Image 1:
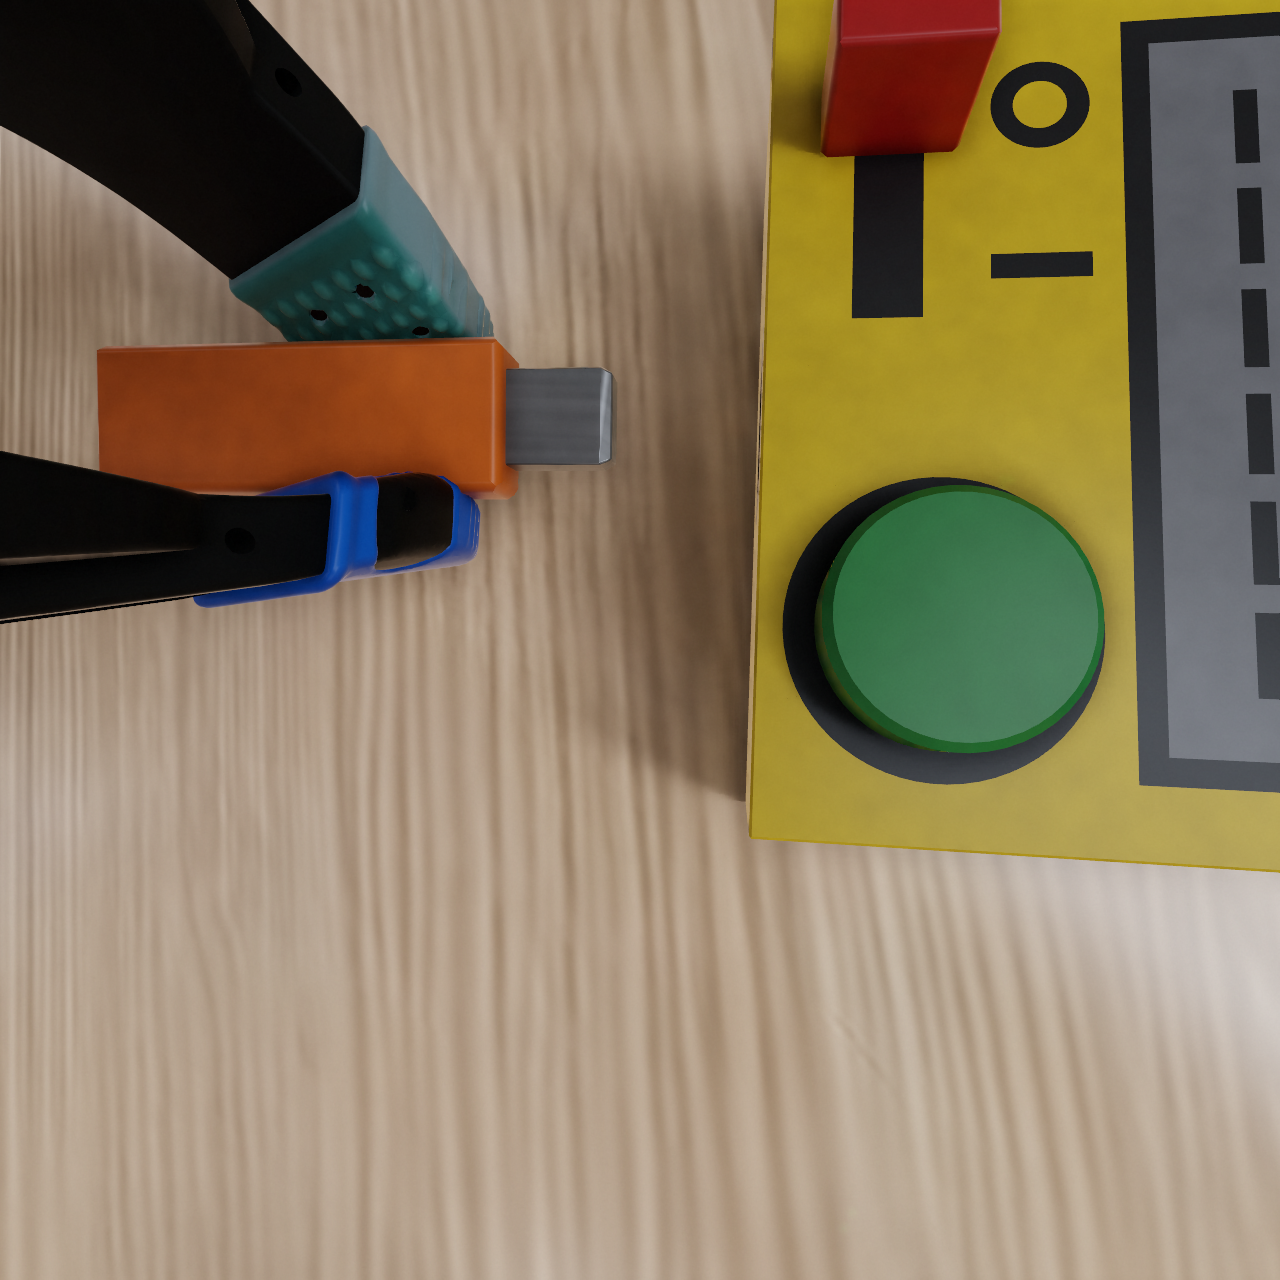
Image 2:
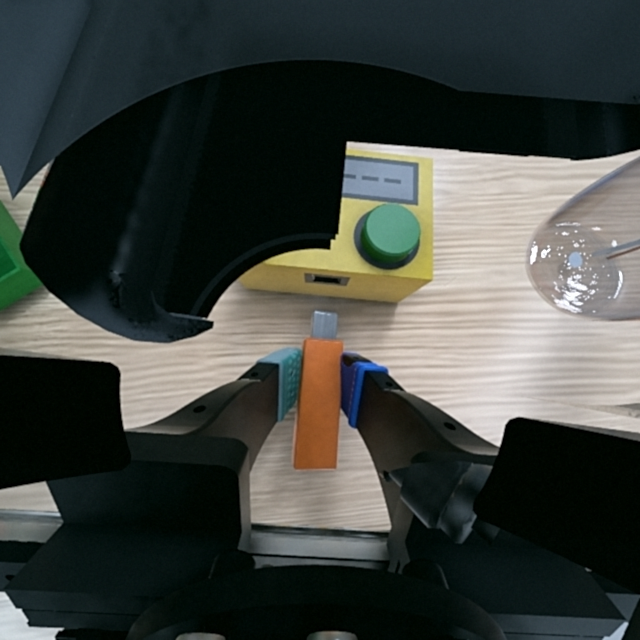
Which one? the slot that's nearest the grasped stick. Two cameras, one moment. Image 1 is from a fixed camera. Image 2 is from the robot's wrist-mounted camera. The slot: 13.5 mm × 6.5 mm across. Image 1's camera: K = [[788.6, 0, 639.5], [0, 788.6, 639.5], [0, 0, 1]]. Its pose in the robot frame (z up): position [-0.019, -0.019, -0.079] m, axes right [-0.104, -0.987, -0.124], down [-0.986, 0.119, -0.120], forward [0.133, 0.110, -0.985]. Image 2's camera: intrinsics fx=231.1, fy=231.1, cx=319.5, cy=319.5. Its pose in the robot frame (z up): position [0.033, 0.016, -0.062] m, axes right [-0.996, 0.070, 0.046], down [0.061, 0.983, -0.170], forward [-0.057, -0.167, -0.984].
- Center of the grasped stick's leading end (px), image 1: [614, 419]
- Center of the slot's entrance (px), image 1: [759, 430]
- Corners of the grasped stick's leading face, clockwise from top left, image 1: [612, 365], [618, 377], [617, 471], [610, 464]
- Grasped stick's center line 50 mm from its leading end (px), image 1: [261, 423]
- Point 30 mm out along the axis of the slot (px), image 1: [542, 431]
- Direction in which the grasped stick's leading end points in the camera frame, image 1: [0.99, 0.02, -0.12]
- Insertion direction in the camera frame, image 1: [0.99, 0.03, -0.13]
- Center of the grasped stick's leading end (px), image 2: [324, 312]
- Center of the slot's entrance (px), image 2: [326, 279]
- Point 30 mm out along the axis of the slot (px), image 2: [322, 334]
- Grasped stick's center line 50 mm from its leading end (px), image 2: [317, 415]
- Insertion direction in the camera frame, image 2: [0.08, -0.98, 0.17]
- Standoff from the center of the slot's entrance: 19 mm
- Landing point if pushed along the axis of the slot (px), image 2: [327, 277]
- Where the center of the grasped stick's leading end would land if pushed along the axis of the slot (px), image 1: [760, 419]
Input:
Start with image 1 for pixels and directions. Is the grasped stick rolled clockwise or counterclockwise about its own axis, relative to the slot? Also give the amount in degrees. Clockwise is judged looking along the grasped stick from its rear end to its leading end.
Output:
Clockwise, 10 deg
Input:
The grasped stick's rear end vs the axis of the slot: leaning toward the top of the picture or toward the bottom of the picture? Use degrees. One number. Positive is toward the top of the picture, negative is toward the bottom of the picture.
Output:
0
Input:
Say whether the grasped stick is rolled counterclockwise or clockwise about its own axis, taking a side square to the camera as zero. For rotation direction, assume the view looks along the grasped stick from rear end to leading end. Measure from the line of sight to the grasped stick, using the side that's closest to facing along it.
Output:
Counterclockwise
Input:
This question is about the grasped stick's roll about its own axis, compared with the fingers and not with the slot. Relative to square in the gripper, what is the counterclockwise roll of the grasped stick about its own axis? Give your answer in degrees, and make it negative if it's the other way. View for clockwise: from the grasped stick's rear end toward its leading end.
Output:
-11
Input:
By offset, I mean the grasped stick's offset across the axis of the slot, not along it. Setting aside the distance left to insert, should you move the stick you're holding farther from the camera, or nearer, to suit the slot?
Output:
Farther
